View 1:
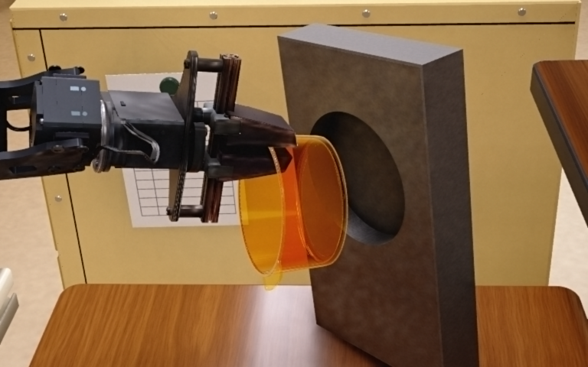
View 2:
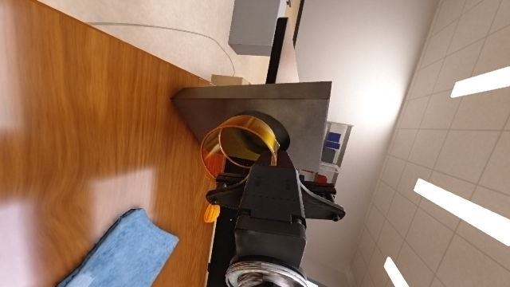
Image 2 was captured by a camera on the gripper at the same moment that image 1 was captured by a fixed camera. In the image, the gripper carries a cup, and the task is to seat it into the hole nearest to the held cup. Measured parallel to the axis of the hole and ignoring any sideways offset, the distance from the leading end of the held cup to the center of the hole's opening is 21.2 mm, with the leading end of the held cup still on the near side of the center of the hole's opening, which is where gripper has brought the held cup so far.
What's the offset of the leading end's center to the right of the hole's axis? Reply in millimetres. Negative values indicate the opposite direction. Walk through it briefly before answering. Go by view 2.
Leading end at (246, 143), hole at (258, 136)
Gap along the axis ≈ 21.2 mm
Pushed straight in, it lands at (252, 132)
Its miss has a component of 6.9 px left
Scale that way ≈ 0.72 px/mm
Offset = 6.9 / 0.72 = 9.6 mm
=> -9.6
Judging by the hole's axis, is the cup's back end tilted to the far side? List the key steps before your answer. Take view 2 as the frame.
If it were straight, the cup would be seen about 56° from end-on
It's seen about 34° from end-on
Its back end leans 56 - 34 = 22° to the near side, so its leading end points to the far side
=> No
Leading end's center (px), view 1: (322, 200)
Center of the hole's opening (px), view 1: (353, 179)
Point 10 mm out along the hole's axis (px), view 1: (341, 185)
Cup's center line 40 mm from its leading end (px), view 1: (259, 204)
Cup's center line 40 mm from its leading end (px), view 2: (237, 162)
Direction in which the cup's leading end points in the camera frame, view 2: [0.22, -0.49, 0.85]
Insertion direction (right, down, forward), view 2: [0.36, -0.73, 0.58]
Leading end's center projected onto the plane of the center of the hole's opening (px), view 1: (348, 188)
